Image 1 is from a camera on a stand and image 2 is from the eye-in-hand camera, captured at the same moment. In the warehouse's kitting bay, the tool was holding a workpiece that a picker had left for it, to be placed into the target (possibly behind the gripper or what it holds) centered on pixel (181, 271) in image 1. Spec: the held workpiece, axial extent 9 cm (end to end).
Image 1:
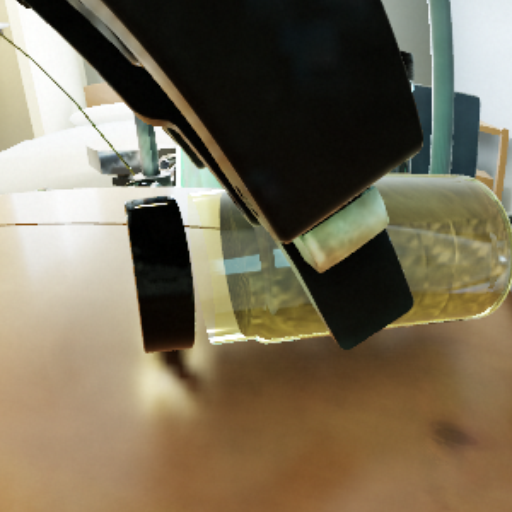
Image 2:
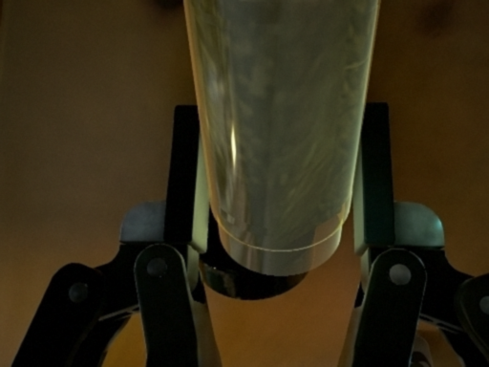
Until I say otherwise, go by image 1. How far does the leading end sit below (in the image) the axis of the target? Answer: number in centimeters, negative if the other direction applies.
-0.02

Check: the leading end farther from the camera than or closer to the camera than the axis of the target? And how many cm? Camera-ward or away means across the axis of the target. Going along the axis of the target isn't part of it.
Closer, 1.11 cm

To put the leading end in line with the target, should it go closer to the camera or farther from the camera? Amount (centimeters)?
Farther, 1.11 cm

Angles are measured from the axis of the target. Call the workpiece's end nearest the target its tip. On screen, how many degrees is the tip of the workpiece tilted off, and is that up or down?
2°, down

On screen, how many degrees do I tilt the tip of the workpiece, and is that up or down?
2°, up

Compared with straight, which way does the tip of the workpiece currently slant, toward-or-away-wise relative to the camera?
Away from the camera

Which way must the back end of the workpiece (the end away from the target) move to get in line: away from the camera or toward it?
Away from the camera
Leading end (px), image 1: [200, 268]
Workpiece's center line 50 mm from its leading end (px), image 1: [373, 251]
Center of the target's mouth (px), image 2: [251, 224]
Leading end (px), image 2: [279, 226]
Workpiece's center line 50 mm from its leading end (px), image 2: [280, 94]
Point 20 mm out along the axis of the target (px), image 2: [246, 178]
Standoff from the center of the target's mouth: 0.38 cm
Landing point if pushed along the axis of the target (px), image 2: [279, 234]
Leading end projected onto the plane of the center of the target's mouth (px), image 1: [186, 270]

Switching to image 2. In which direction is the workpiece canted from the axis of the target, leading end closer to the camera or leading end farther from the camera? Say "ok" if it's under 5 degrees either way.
ok

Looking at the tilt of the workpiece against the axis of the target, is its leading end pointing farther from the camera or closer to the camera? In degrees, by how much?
Farther, 3 degrees

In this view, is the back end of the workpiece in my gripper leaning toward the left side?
No

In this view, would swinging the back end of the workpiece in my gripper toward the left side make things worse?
No
